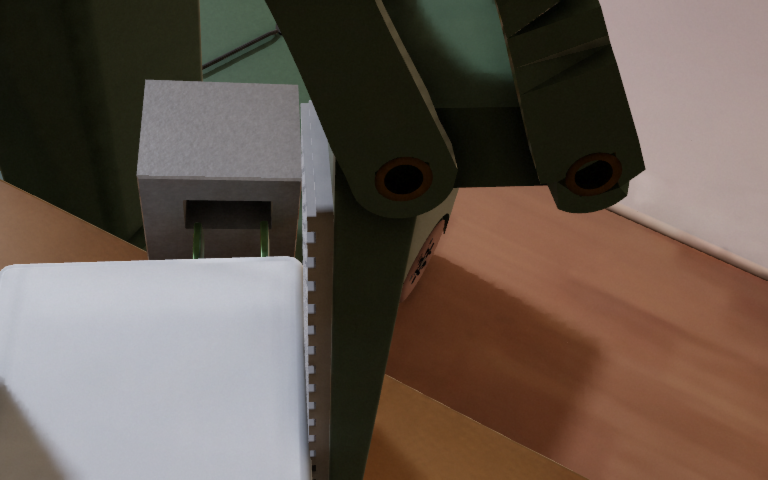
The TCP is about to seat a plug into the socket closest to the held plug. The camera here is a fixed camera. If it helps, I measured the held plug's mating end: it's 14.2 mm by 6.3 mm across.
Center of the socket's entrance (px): (228, 215)
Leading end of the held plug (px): (232, 230)
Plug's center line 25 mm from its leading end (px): (230, 342)
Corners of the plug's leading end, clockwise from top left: (193, 221), (267, 220), (269, 238), (197, 240)
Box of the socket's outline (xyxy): [182, 200, 273, 229]
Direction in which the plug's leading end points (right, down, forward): [-0.08, -0.82, 0.57]
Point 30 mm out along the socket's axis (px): (226, 350)
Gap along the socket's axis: 1.9 mm
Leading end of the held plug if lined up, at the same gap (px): (228, 222)
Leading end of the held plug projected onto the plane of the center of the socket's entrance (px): (232, 222)
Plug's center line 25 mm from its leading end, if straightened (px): (230, 341)
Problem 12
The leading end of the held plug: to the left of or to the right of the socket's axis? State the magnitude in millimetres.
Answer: 0.8 mm right
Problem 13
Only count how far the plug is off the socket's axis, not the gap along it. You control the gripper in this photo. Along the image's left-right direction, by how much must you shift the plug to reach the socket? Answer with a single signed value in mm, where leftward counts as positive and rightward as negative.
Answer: +0.8 mm
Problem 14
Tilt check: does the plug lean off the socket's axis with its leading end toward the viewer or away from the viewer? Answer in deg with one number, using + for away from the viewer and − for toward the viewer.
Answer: -1
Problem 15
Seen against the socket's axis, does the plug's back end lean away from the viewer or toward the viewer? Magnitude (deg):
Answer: 1° away
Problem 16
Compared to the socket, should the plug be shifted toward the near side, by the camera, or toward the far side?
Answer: Toward the near side, 2.5 mm.
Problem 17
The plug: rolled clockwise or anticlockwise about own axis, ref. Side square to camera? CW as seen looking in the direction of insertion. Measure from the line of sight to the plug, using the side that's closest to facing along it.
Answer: Anticlockwise
